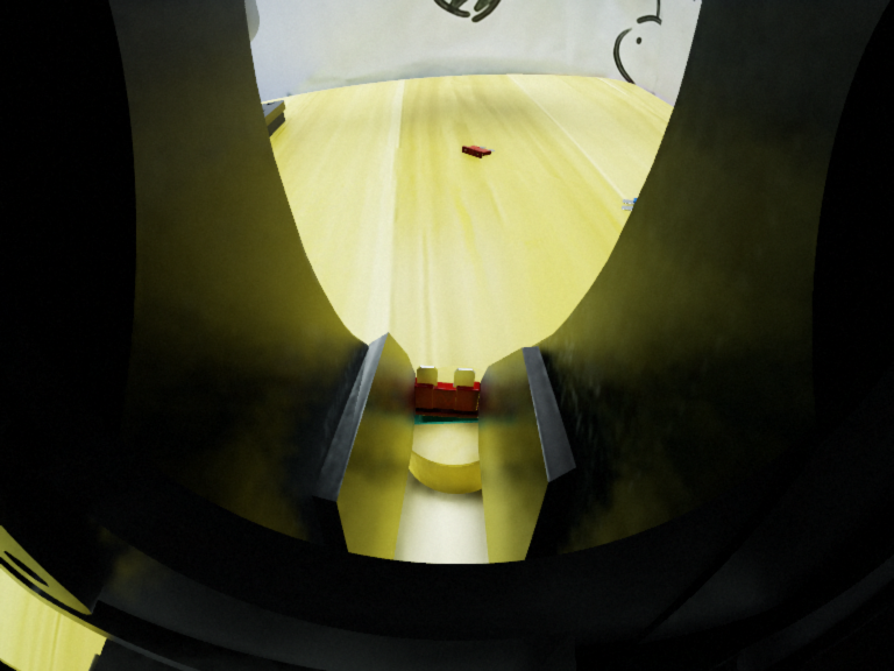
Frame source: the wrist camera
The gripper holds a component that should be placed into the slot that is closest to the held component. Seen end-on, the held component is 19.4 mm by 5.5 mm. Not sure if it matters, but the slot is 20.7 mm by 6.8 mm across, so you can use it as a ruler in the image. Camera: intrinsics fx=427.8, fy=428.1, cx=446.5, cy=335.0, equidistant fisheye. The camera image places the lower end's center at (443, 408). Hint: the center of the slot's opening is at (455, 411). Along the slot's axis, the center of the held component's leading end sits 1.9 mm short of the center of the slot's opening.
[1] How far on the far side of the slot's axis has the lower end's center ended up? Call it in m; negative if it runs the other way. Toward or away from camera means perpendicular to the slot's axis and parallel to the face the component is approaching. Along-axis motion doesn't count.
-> -0.0001

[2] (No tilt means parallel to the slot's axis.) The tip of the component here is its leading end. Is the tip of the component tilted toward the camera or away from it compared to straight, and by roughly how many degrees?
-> Away from the camera, 4°

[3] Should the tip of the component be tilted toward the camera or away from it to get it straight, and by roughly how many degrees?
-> Toward the camera, 4°

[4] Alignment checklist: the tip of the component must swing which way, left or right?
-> right

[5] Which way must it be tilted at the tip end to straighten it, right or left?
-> right

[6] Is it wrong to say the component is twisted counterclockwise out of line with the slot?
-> Yes

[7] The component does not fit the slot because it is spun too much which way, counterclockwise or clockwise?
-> clockwise

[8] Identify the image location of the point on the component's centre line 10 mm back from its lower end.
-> (444, 389)

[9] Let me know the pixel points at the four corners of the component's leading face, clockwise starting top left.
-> (410, 398), (478, 402), (478, 419), (408, 414)

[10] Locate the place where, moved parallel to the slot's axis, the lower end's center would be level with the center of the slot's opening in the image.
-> (444, 412)
